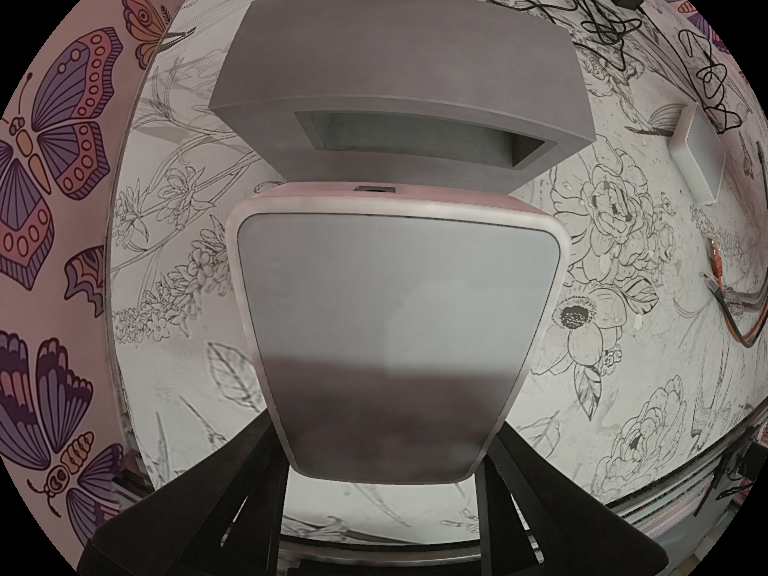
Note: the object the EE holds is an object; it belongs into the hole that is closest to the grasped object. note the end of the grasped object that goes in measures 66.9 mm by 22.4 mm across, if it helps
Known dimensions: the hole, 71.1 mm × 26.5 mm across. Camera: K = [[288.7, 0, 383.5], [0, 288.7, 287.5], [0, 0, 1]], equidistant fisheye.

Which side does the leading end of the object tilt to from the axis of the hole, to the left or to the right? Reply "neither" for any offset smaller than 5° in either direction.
neither
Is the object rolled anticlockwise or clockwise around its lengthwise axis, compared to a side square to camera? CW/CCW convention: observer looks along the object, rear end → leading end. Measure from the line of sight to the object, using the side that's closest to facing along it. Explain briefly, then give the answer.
Across its leading end, its midline runs from [258, 188] to [542, 206]
Square to the camera, that would run from [261, 187] to [545, 207]
So it's rolled about 3° clockwise
Answer: Clockwise
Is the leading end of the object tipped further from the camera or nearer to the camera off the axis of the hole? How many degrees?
24° nearer
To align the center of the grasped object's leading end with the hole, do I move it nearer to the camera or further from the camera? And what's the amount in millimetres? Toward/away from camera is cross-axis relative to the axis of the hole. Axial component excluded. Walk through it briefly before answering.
Leading end at [404, 189], hole at [427, 138]
Gap along the axis ≈ 27.6 mm
Pushed straight in, it lands at [410, 78]
Its miss has a component of 57.7 px nearer to the camera
Scale that way ≈ 1.84 px/mm
Offset = 57.7 / 1.84 = 31.4 mm
Answer: 31.4 mm further
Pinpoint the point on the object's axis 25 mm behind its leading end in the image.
[396, 301]
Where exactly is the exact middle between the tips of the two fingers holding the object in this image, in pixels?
[385, 419]
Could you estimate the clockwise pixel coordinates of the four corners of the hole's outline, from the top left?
[308, 113], [546, 141], [512, 168], [325, 149]
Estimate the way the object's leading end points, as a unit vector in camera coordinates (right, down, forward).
[0.05, -0.89, -0.46]
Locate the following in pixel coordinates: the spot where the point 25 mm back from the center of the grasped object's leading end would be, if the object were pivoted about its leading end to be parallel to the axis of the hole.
[394, 317]
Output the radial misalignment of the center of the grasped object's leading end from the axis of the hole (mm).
31.7
